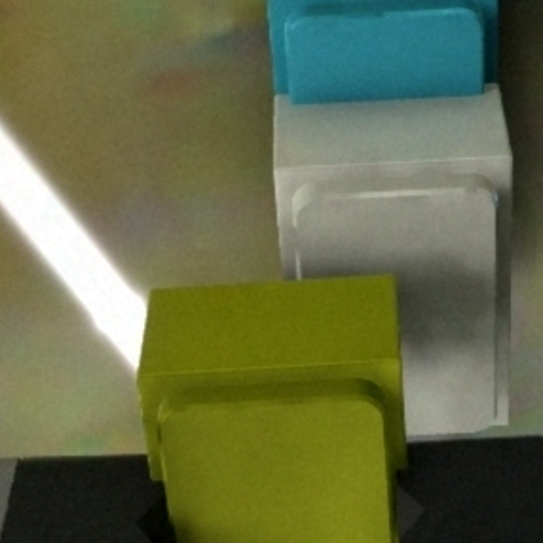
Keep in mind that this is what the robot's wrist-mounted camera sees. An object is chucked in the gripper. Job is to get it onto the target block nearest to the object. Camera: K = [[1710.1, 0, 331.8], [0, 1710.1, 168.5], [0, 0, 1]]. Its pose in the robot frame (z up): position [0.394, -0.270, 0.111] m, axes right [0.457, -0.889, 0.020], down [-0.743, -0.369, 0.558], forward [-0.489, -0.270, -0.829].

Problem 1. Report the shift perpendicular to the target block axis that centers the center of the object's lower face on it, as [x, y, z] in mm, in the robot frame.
[4.1, -7.0, 0.0]
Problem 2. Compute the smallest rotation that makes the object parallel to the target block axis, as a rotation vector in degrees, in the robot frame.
[3, -4, 0]
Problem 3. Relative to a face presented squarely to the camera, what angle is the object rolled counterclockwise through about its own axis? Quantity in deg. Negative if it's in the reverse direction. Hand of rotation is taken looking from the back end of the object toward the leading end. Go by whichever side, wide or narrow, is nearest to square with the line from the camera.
6.0
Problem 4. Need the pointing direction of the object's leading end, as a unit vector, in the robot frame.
[-0.07, -0.05, -1.00]
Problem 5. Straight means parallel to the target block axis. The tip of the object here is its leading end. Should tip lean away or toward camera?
toward
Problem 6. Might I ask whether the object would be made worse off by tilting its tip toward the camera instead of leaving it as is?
No
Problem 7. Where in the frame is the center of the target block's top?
(399, 321)
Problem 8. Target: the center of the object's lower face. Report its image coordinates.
(281, 380)
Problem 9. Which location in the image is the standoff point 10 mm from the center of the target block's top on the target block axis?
(408, 420)
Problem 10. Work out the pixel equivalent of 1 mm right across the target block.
14.5
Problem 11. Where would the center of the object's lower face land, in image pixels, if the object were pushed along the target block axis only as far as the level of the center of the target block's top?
(282, 327)
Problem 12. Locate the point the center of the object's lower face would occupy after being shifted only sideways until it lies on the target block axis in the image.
(404, 374)
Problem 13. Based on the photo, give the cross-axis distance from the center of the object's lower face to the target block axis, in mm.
8 mm
